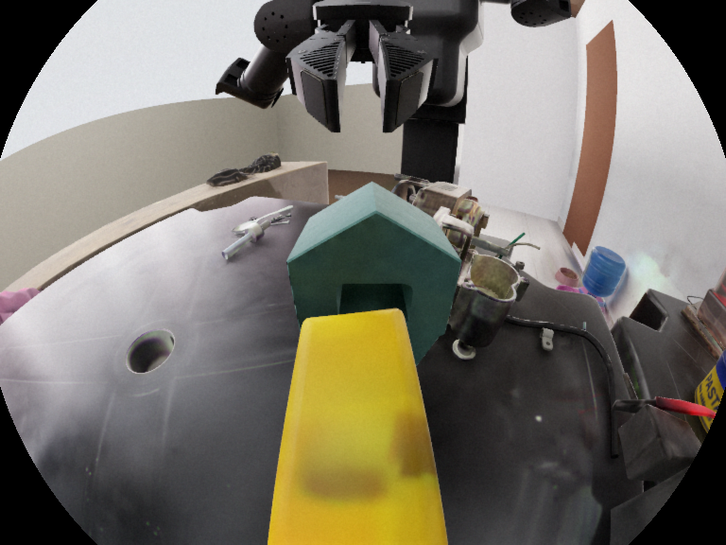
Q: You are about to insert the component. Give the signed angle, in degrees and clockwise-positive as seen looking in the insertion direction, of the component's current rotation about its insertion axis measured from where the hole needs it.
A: -6°
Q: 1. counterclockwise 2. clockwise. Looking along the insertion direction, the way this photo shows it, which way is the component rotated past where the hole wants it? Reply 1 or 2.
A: 1
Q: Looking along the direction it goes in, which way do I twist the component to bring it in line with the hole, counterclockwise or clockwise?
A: Twist it 6° clockwise.
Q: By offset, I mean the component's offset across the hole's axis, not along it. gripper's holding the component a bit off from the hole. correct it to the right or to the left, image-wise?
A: to the right
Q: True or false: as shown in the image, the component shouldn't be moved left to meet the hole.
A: True
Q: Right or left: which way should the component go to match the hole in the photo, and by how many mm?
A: Right, 5 mm
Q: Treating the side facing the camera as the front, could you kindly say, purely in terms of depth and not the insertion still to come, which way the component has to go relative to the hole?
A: Toward the back
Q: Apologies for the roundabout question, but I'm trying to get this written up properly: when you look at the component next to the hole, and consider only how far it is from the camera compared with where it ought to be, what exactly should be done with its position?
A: Move it farther from the camera
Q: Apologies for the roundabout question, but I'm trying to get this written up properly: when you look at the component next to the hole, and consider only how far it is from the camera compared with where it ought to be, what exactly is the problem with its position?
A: It's too close to the camera
